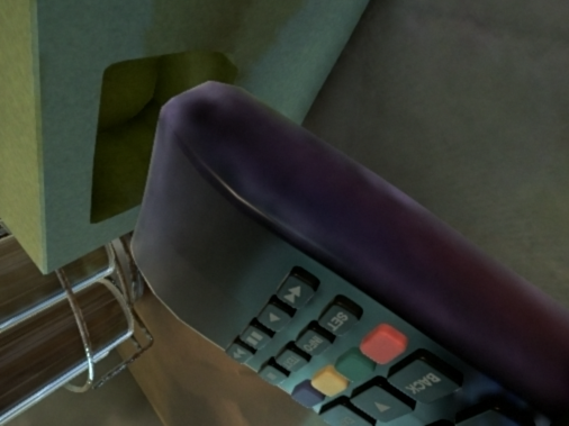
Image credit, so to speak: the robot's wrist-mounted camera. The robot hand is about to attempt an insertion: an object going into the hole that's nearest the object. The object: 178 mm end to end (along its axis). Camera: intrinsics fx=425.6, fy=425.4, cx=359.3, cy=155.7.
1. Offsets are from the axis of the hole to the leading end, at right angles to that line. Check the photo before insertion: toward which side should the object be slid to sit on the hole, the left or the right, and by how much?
The right, 4 mm

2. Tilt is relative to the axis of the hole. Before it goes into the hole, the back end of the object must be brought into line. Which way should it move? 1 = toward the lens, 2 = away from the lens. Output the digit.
1

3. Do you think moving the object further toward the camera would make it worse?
Yes

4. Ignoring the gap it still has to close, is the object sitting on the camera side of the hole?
Yes

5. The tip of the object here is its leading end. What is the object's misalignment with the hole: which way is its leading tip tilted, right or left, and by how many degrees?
Left, 13 degrees

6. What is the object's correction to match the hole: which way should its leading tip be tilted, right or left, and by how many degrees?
Right, 13 degrees

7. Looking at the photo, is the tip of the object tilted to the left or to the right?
To the left.
